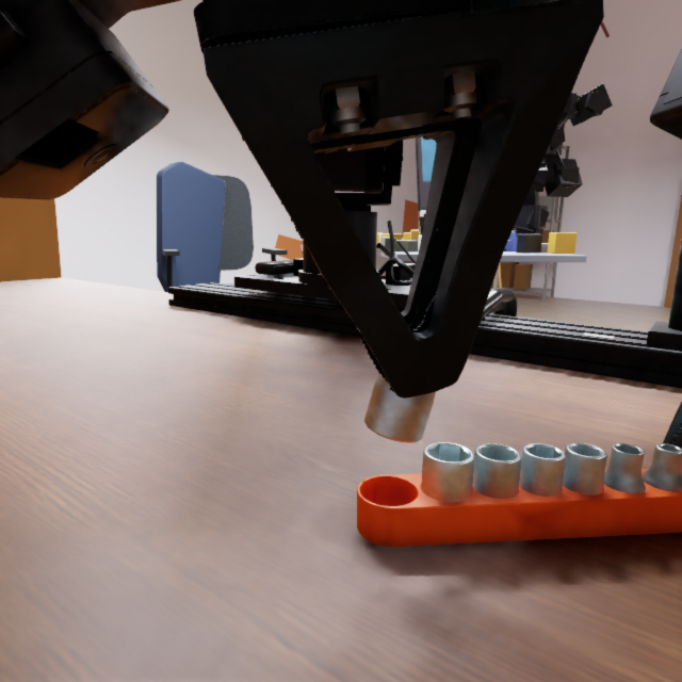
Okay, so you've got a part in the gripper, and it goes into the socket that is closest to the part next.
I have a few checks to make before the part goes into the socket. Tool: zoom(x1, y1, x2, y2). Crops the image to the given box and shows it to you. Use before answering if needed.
zoom(330, 380, 520, 570)
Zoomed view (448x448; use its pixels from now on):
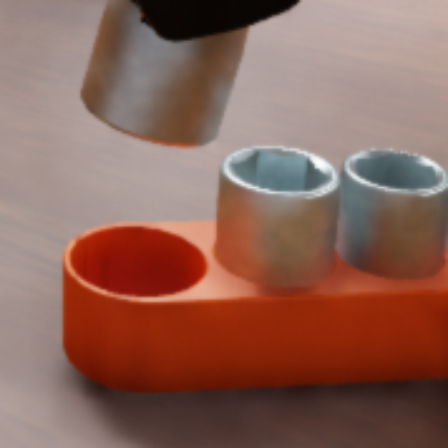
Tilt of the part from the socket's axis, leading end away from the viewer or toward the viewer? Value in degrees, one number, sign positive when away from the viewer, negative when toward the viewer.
-3
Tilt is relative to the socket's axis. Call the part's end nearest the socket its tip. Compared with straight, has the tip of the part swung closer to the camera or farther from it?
closer
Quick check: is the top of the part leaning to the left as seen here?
No.
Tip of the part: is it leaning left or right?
Left.
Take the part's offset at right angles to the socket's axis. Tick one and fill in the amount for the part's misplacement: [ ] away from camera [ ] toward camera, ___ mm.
Toward camera, 3.1 mm
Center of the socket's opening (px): [137, 259]
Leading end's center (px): [147, 116]
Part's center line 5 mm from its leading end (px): [159, 75]
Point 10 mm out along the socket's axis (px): [140, 181]
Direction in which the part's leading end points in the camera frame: [-0.25, 0.95, 0.20]
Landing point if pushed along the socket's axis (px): [141, 273]
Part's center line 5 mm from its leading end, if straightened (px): [149, 74]
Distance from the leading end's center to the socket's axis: 3.2 mm
